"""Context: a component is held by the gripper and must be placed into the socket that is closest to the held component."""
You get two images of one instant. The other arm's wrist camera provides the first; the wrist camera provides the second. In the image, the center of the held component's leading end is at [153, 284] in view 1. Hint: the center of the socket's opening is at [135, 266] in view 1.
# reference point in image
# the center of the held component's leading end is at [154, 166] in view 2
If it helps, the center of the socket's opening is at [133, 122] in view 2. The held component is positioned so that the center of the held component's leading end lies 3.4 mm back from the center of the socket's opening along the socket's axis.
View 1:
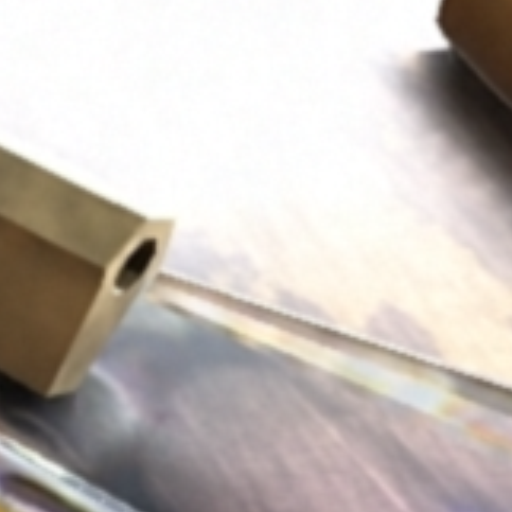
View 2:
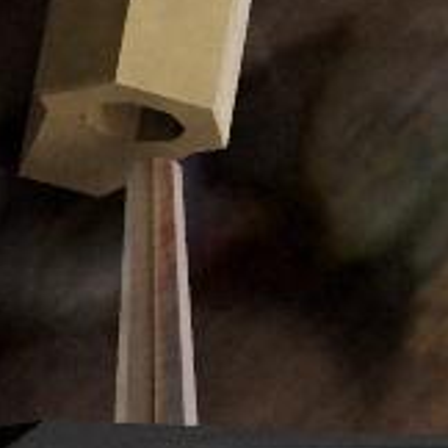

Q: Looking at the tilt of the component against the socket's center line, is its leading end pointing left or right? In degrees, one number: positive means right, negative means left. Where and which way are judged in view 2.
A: -10
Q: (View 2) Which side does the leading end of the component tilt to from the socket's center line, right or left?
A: Left
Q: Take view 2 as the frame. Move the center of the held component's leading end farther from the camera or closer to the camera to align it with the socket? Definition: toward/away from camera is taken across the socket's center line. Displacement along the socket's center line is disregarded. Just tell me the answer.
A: Closer
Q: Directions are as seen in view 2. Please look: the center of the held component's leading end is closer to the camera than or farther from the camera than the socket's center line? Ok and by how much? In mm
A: 3.4 mm farther
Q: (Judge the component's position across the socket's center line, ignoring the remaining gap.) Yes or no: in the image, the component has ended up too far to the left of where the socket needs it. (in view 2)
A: No
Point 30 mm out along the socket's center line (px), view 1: [275, 338]
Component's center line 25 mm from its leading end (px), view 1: [281, 334]
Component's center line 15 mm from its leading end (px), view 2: [154, 294]
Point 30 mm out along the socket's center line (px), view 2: [87, 381]
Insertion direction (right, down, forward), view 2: [0.18, -0.96, 0.20]
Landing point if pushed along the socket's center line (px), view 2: [159, 137]
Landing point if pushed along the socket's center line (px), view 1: [138, 276]
